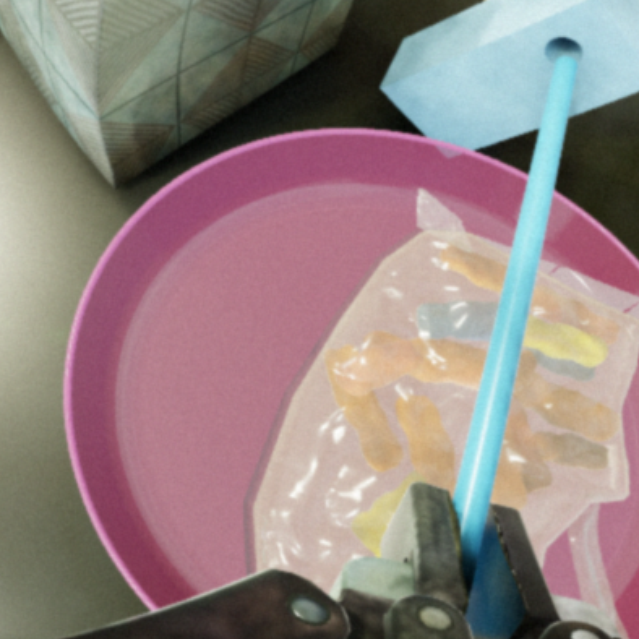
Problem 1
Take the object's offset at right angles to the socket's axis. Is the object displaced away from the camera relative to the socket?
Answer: Yes
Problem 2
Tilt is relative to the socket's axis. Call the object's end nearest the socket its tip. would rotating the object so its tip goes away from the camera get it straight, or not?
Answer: yes
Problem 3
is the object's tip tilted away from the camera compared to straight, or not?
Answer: no
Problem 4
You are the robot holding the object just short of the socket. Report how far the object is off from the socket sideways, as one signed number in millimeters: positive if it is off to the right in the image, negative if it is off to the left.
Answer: +2 mm
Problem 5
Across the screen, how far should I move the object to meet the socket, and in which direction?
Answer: 2 mm to the left
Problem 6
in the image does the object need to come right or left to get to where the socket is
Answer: left
